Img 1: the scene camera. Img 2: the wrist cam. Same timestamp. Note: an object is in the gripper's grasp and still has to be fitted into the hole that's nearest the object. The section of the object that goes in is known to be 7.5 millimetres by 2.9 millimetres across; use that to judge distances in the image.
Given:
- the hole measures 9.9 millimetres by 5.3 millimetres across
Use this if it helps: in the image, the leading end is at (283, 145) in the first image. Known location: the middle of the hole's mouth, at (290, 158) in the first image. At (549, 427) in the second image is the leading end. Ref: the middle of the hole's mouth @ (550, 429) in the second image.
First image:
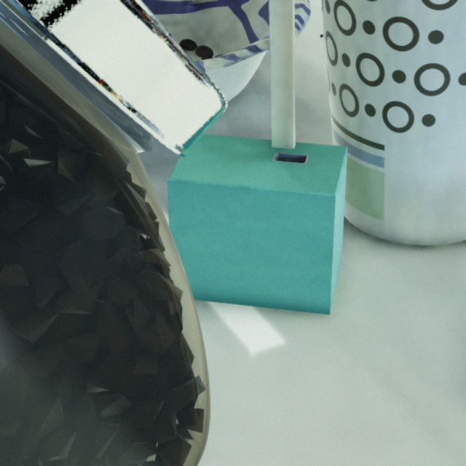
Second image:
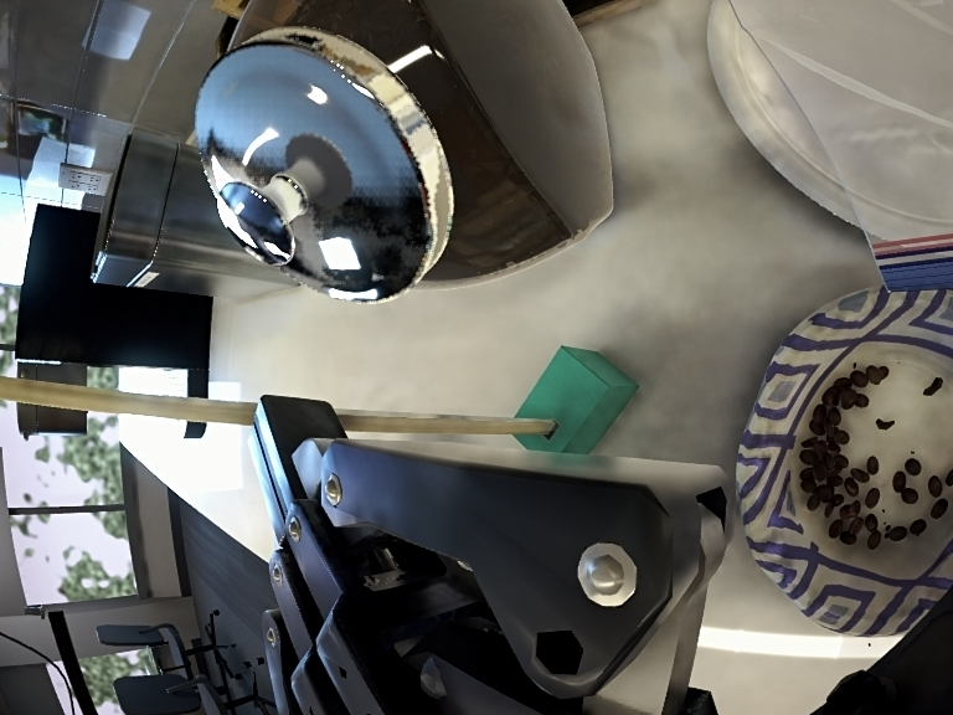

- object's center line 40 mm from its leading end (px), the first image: (282, 33)
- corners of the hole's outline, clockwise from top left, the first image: (276, 152), (307, 155), (304, 163), (273, 160)
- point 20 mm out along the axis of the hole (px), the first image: (292, 101)
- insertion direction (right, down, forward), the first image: [0.00, 0.85, 0.53]
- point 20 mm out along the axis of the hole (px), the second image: (528, 433)
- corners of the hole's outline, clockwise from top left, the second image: (552, 418), (560, 425), (548, 441), (541, 433)
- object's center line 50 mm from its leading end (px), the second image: (477, 426)
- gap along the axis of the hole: 4.0 mm
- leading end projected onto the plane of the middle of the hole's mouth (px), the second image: (553, 426)
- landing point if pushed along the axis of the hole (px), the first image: (283, 156)
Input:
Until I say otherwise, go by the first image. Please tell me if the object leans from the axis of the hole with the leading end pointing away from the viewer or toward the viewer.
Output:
away
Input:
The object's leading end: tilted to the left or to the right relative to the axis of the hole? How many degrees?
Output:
right, 1.3°
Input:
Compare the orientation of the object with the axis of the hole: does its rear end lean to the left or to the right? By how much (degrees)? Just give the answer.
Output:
left, 1.3°
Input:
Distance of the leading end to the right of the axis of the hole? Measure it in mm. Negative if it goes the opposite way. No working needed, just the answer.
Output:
-2.4
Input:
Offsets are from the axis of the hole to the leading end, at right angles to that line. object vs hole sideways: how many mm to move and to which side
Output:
2.4 mm, right
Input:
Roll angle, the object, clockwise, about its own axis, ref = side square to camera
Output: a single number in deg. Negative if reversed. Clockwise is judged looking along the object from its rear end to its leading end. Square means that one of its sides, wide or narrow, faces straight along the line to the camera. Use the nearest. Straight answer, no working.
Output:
8.7
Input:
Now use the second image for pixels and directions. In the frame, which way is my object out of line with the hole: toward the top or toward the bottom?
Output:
top
